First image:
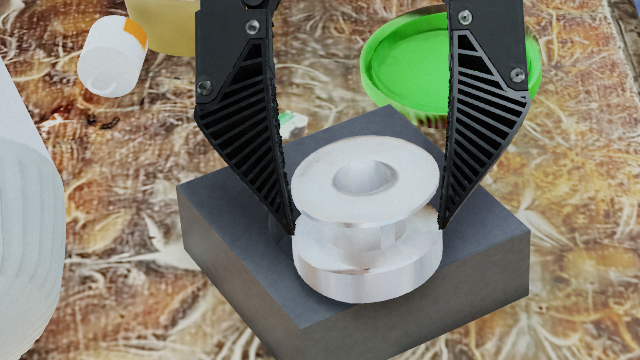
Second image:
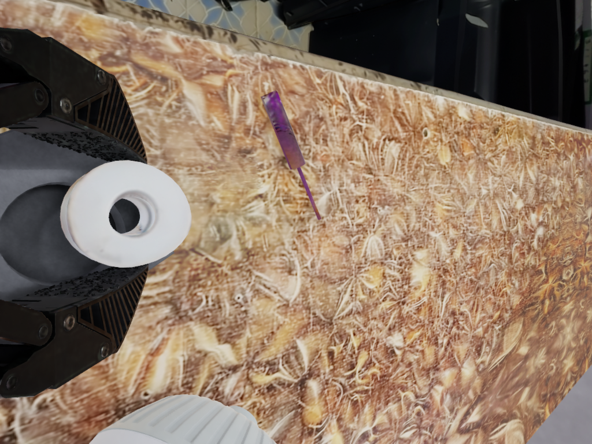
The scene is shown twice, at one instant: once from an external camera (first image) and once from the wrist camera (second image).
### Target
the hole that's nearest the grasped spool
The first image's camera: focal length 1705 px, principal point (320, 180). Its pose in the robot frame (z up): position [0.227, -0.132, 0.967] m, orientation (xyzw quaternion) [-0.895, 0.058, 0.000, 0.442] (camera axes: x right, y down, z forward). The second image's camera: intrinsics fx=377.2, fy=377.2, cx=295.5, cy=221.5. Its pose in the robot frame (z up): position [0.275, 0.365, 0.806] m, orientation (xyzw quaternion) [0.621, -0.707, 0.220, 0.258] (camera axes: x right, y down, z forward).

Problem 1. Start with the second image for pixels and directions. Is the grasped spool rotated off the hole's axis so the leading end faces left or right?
Right
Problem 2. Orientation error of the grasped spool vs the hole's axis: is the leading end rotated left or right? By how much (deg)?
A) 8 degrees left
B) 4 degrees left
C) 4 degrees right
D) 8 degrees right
C
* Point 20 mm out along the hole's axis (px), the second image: (75, 237)
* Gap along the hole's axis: 4.8 mm
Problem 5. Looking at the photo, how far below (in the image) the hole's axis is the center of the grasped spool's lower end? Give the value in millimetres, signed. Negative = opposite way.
-9.5
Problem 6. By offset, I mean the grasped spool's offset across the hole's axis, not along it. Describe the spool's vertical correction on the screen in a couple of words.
Move it down
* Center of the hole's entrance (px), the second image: (67, 235)
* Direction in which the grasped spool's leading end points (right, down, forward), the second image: [-0.58, -0.01, 0.81]
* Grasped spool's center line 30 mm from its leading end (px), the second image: (134, 216)
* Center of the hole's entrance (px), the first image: (338, 222)
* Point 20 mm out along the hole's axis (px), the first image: (335, 177)
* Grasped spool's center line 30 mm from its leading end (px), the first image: (361, 180)
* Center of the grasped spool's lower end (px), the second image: (121, 216)
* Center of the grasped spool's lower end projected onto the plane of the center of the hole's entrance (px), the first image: (365, 264)
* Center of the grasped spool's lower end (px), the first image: (365, 254)
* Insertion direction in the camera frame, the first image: [0.05, 0.79, 0.61]
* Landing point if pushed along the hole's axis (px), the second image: (118, 216)
